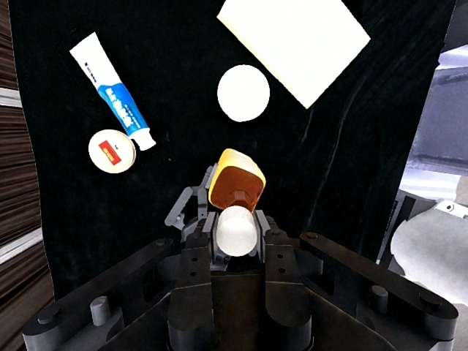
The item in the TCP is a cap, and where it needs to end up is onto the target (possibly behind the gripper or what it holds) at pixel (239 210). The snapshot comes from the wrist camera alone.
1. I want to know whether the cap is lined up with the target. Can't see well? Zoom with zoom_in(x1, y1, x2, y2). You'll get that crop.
zoom_in(180, 180, 280, 280)
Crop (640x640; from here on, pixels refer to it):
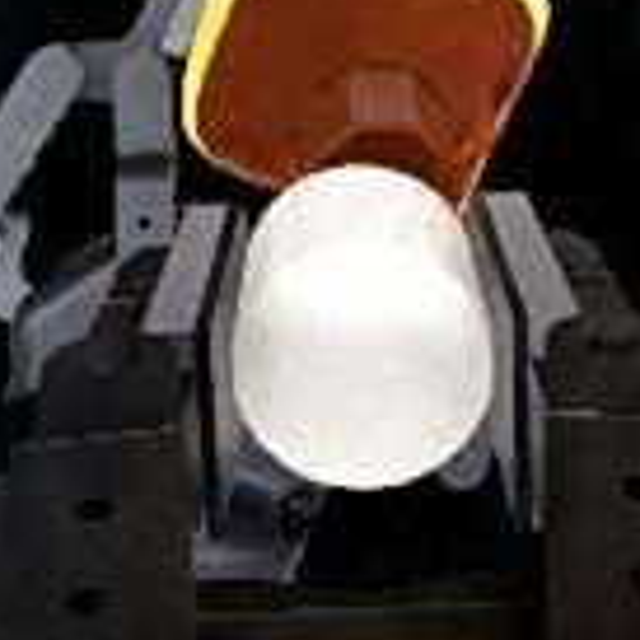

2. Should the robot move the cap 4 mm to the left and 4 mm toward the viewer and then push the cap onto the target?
Not yet. That move goes the wrong way. Tilt the cap's tail end 4° away from the viewer, pivoting on its leading end. Move the cap 4 mm to the right and 4 mm toward the viewer. Then slide it straight on.
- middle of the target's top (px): (381, 195)
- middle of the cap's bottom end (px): (359, 274)
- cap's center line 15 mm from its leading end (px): (361, 327)
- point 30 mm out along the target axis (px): (395, 304)
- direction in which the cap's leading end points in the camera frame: [-0.01, -0.17, 0.99]
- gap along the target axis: 15 mm
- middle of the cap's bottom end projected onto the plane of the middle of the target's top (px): (355, 223)
